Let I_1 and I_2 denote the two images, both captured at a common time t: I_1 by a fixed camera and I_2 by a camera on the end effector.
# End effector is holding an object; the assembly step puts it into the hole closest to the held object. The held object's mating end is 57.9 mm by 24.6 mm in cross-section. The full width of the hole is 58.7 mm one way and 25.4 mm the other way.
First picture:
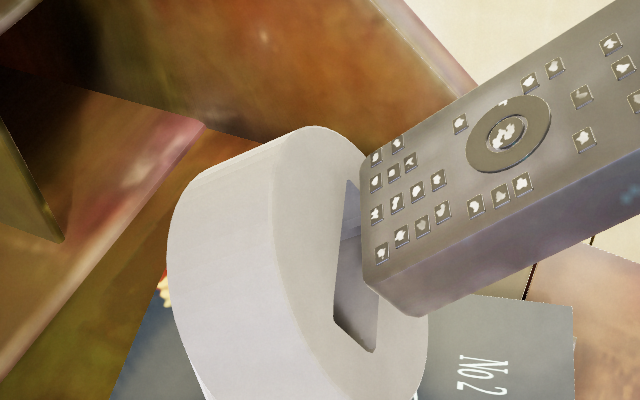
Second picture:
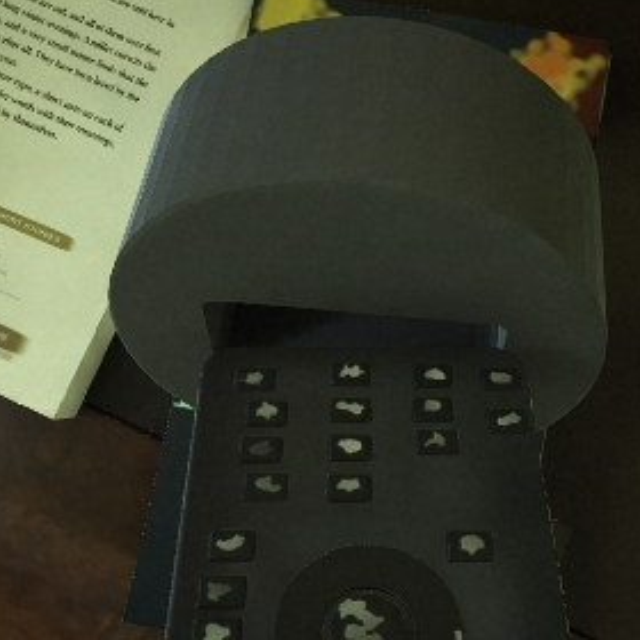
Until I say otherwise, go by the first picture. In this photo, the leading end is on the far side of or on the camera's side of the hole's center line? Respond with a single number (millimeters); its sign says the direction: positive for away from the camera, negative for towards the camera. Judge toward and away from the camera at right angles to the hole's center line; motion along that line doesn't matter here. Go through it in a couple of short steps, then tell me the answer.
The first picture: leading end at (380, 238), hole at (360, 263)
The second picture: leading end at (362, 382), hole at (353, 349)
Let g be the gap along the axis, d the offset away from the first picture's camera, and s the offset downward in the first picture
s ≈ -5.7 mm
In the first picture it looks 8.7 mm out along the axis: 0.89 g + 0.46 d + 0.01 s = 8.7
In the second picture it looks 2.7 mm across the axis (right is positive): 0.74 d - 0.68 s = 2.7
Solving: g = 10.7 mm, d = -1.6 mm
So: -1.6

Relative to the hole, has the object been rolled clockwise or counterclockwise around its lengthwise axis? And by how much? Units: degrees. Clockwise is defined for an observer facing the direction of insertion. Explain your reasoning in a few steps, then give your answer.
Across its leading end, its midline runs from (359, 220) to (401, 256)
Matched to the hole, that would run from (359, 220) to (401, 255)
So it's rolled about 0°
So: 0°

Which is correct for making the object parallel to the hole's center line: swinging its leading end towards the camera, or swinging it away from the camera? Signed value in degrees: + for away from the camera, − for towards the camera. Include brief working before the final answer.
If it were straight, the object would be seen about 65° from end-on
It's seen about 65° from end-on
Its rear end leans 65 - 65 = 0°
So: 0

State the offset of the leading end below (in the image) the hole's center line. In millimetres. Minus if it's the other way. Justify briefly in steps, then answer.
Leading end at (380, 238), hole at (360, 263)
Gap along the axis ≈ 10.7 mm
Pushed straight in, it lands at (353, 247)
Its miss has a component of 17.2 px up in the image
Scale that way ≈ 3.0 px/mm
Offset = 17.2 / 3.0 = 5.7 mm
So: -5.7

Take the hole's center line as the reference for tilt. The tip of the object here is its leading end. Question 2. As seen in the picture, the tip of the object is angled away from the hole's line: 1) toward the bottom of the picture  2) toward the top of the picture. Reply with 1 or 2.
1

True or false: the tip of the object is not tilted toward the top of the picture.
True
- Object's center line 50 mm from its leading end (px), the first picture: (515, 163)
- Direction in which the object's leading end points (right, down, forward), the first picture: [-0.75, 0.46, 0.47]
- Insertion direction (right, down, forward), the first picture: [-0.82, 0.31, 0.48]
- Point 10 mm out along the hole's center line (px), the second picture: (347, 392)
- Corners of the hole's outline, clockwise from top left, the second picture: (200, 299), (508, 325), (493, 395), (216, 369)
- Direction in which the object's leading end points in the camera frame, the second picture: [-0.01, -0.73, 0.68]
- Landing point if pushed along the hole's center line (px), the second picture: (368, 336)

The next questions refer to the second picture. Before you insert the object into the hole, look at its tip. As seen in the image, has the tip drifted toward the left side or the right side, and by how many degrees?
The left side, 6 degrees

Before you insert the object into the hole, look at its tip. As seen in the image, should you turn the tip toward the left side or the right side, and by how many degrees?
The right side, 6 degrees
